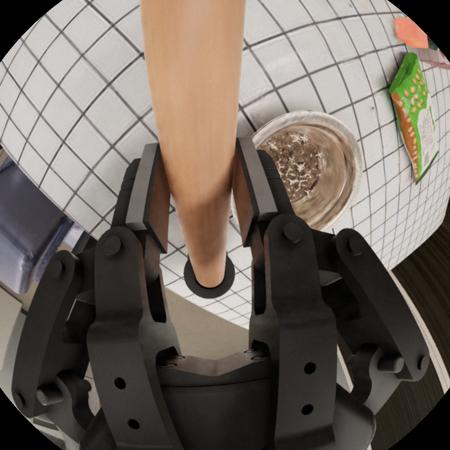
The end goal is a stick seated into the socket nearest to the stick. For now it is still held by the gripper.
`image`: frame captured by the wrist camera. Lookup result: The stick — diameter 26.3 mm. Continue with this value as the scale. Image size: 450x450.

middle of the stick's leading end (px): [209, 274]
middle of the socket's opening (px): [209, 272]
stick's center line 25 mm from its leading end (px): [208, 264]
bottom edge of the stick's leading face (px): [209, 288]
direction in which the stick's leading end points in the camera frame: [-0.03, 0.56, 0.83]
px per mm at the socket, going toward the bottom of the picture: 1.0

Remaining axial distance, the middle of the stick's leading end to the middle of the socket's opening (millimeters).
Hard to tell when looking along the axis: probably 0 to 7 mm. A look from the side would settle it.
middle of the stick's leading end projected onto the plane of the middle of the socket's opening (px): [209, 275]

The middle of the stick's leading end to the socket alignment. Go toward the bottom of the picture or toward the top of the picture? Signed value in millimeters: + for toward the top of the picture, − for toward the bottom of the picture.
2.1

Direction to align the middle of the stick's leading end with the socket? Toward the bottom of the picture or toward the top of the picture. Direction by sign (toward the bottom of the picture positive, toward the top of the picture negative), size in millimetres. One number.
-2.1

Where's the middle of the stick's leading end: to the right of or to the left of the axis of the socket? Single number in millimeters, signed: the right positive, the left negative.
0.6

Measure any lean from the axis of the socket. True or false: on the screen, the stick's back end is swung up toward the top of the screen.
True

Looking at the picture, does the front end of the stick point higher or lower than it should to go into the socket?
lower

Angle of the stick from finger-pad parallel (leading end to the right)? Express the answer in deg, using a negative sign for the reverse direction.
0

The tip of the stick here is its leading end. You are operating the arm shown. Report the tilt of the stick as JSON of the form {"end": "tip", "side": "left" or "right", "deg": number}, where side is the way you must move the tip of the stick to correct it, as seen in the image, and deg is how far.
{"end": "tip", "side": "left", "deg": 2}

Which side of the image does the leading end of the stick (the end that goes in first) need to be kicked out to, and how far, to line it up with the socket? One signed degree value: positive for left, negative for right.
2°
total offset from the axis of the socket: 2.2 mm
